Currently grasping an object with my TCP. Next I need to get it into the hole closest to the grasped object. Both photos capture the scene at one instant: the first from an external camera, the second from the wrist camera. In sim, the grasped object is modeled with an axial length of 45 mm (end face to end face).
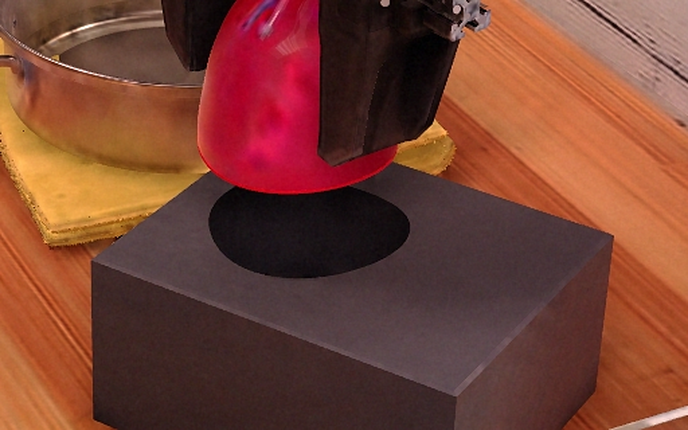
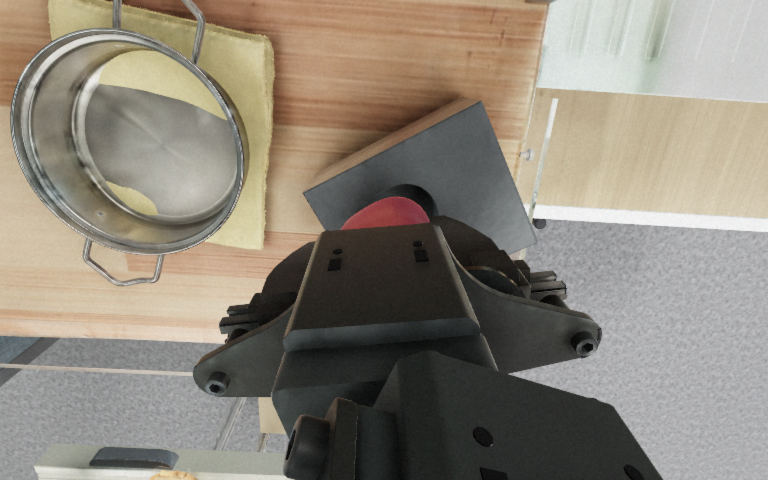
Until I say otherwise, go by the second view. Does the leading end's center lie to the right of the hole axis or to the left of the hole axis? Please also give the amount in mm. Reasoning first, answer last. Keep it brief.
Leading end at (387, 243), hole at (397, 228)
Gap along the axis ≈ 17.6 mm
Pushed straight in, it lands at (387, 229)
Its miss has a component of 10.6 px to the left
Scale that way ≈ 2.14 px/mm
Offset = 10.6 / 2.14 = 5.0 mm
Answer: 5.0 mm left
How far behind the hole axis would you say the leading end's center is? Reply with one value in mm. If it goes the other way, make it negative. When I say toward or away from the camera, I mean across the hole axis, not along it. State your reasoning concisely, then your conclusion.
The second view: leading end at (387, 243), hole at (397, 228)
The first view: leading end at (296, 144), hole at (307, 225)
Let g be the gap along the axis, d the offset away from the second view's camera, and s the offset to the right in the second view
s ≈ -5.0 mm
In the second view it looks 5.9 mm out along the axis: 0.34 g + 0.94 d + 0.04 s = 5.9
In the first view it looks 17.0 mm out along the axis: 0.85 g - 0.32 d - 0.42 s = 17.0
Solving: g = 17.6 mm, d = 0.1 mm
Answer: +0.1
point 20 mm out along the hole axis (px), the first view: (310, 144)
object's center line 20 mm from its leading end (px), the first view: (299, 61)
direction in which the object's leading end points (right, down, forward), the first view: [-0.04, 0.85, 0.52]
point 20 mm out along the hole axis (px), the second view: (399, 244)
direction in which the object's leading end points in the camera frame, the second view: [-0.01, -0.37, 0.93]
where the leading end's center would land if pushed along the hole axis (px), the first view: (293, 215)
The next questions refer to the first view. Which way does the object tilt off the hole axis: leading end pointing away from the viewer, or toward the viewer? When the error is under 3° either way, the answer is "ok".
ok
